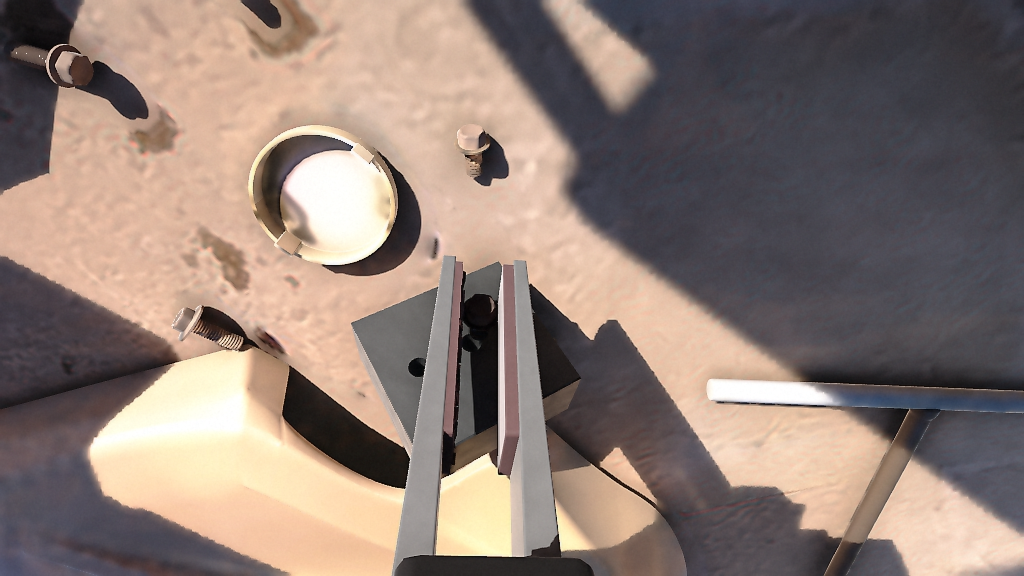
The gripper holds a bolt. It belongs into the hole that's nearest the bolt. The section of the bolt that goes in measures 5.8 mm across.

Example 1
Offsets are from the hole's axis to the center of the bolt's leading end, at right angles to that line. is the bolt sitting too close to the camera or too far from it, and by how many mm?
too far from the camera, 2.3 mm

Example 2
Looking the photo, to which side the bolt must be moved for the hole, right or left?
Left

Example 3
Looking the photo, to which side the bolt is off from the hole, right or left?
Right

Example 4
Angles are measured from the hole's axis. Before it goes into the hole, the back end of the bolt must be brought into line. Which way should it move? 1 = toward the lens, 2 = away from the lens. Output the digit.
2
